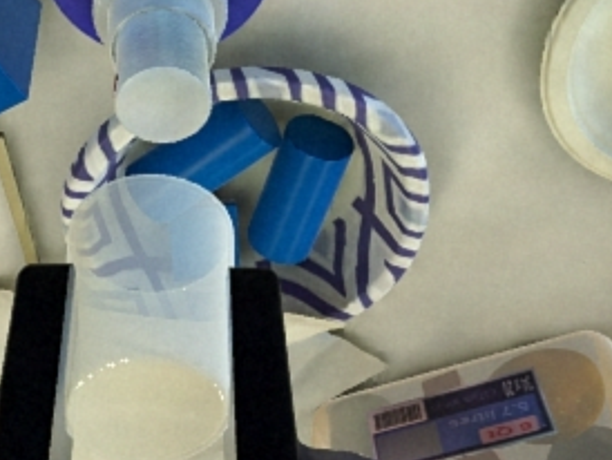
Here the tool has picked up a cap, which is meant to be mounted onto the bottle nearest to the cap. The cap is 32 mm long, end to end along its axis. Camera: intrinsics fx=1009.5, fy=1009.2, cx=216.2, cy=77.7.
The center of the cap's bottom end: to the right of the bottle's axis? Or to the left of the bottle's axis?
left

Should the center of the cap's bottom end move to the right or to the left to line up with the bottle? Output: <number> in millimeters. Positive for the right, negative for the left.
2.2

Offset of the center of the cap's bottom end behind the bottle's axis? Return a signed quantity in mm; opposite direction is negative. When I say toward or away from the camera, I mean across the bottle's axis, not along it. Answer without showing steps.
-1.6

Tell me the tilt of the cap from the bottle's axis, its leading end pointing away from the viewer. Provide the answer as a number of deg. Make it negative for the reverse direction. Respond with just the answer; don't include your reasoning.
2

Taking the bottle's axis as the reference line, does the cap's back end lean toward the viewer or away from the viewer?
toward

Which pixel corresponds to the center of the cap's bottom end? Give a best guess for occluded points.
[151, 236]

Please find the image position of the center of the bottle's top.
[163, 106]

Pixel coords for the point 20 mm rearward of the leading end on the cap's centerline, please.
[148, 342]

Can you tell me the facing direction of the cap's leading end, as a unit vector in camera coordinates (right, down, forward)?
[-0.04, -0.57, 0.82]

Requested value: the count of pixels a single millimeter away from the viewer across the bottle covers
4.5

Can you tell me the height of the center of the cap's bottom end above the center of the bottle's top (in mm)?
33.4

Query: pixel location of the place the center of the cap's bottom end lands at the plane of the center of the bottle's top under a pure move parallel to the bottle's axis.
[150, 100]

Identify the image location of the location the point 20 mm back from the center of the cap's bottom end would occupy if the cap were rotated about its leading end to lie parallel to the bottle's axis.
[151, 344]
